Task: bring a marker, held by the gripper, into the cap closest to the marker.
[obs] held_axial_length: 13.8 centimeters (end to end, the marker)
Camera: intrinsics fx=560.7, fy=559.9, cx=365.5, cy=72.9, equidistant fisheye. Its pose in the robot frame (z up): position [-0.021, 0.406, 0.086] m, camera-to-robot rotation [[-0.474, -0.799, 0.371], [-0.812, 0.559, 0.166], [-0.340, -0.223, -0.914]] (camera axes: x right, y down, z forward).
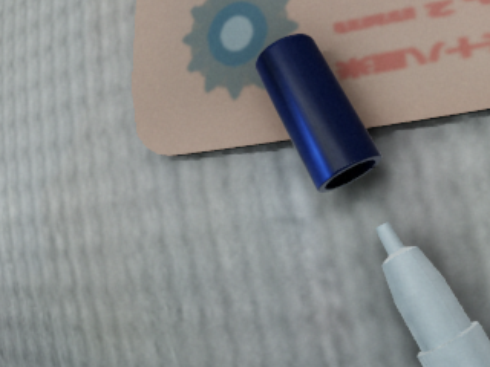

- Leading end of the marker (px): (381, 225)
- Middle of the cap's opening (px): (350, 174)
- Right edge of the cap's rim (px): (375, 160)
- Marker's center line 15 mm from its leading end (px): (418, 289)
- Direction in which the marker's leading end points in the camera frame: [-0.48, -0.80, 0.36]
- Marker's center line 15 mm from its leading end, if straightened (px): (419, 289)

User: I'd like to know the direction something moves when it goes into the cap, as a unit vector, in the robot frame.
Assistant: [1.00, 0.00, 0.03]

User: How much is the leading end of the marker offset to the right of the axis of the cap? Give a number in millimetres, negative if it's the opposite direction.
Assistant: 0.5

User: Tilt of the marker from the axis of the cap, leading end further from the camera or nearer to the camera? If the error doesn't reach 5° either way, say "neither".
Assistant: neither

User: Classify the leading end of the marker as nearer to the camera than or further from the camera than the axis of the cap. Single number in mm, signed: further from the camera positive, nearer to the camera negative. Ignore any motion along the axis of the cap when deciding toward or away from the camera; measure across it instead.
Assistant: 2.2

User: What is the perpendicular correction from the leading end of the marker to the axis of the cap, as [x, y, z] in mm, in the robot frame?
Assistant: [-0.1, -0.2, 2.3]
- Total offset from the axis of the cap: 2.3 mm
